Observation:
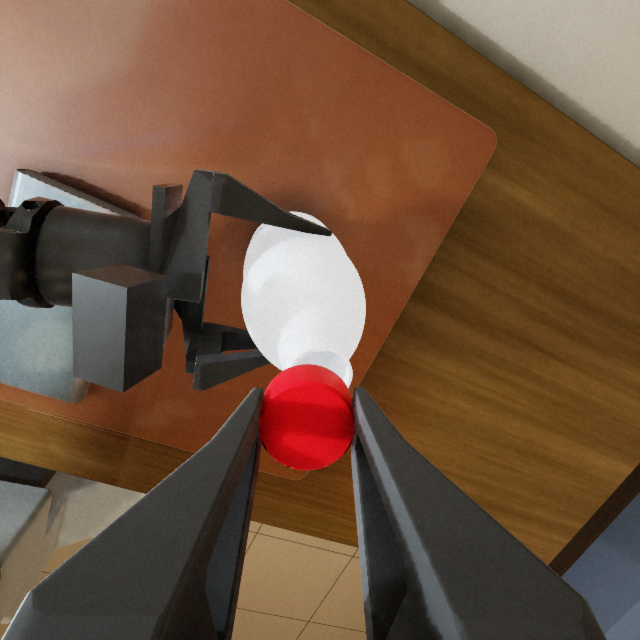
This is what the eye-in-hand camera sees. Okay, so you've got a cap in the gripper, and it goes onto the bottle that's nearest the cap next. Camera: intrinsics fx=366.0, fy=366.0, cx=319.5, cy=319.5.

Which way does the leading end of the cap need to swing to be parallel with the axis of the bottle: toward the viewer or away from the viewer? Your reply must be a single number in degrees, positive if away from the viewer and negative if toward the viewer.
-8

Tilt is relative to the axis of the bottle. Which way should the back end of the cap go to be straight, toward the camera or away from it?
Away from the camera, by 8°.

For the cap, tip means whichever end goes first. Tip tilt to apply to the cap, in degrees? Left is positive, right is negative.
+4°

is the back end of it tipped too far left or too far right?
left

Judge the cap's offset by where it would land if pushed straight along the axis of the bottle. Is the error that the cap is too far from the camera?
Yes

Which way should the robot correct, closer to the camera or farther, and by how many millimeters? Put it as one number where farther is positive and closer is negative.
-2.3 mm

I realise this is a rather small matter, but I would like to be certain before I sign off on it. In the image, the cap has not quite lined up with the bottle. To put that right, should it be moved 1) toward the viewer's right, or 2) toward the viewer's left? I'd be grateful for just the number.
1

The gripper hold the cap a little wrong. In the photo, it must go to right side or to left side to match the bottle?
Right side
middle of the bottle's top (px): (321, 376)
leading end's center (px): (307, 405)
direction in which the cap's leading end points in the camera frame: [-0.03, -0.23, 0.97]
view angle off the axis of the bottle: 30°
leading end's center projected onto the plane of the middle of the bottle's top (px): (304, 385)
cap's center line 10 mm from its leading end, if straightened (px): (309, 423)
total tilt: 9°
